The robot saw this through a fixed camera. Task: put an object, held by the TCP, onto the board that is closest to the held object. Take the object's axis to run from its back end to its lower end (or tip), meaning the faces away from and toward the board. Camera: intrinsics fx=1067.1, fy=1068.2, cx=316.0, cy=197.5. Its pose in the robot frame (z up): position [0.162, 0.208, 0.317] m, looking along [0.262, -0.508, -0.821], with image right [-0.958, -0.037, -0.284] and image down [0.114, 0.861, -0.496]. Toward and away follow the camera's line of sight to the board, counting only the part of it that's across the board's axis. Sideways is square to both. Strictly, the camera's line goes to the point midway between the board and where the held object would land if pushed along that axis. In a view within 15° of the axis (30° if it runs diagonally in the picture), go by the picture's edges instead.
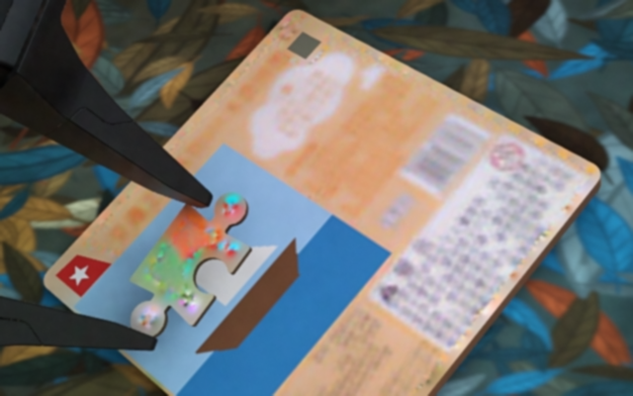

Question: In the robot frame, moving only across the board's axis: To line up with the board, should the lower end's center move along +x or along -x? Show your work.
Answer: Move right ≈ 37.2 mm, along [-0.82, -0.57, 0.00]
Move to the far side ≈ 12.3 mm, along [0.57, -0.82, 0.00]
x: 37.2 × -0.82 + 12.3 × 0.57 = -23.5 mm
=> -x
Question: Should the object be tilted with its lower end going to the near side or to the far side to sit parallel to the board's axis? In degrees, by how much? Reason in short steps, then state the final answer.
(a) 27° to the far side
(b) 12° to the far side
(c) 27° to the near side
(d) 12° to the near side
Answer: Lower end at (191, 265)
10 mm back along its center line: (179, 258)
If it were straight, that would be at (179, 251)
The difference has a component of 5.4 px to the near side
At about 2.68 px/mm, that's 5.4 / 2.68 = 2.0 mm
Its back end leans asin(2.0 / 10) = 12° that way, so its lower end points to the far side
=> d
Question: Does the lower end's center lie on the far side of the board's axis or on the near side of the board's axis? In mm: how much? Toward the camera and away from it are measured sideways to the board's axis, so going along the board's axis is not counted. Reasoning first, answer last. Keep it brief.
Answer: Lower end at (191, 265), board at (305, 229)
Gap along the axis ≈ 39.4 mm
Pushed straight on, it lands at (235, 317)
Its miss has a component of 30.2 px to the near side
Scale that way ≈ 2.45 px/mm
Offset = 30.2 / 2.45 = 12.3 mm
=> 12.3 mm to the near side
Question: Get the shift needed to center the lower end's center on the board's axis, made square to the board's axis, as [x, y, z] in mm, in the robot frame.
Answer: [-23.5, -31.4, 0.0]
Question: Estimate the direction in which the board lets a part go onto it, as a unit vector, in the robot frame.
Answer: [0.00, 0.00, -1.00]
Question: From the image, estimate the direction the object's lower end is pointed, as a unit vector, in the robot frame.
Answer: [0.03, -0.22, -0.97]
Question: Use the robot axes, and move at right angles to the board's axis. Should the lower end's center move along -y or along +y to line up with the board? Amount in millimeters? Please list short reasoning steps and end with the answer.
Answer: Move right ≈ 37.2 mm, along [-0.82, -0.57, 0.00]
Move to the far side ≈ 12.3 mm, along [0.57, -0.82, 0.00]
y: 37.2 × -0.57 + 12.3 × -0.82 = -31.3 mm
=> 31.3 mm -y
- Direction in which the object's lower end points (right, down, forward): [0.25, 0.30, 0.92]
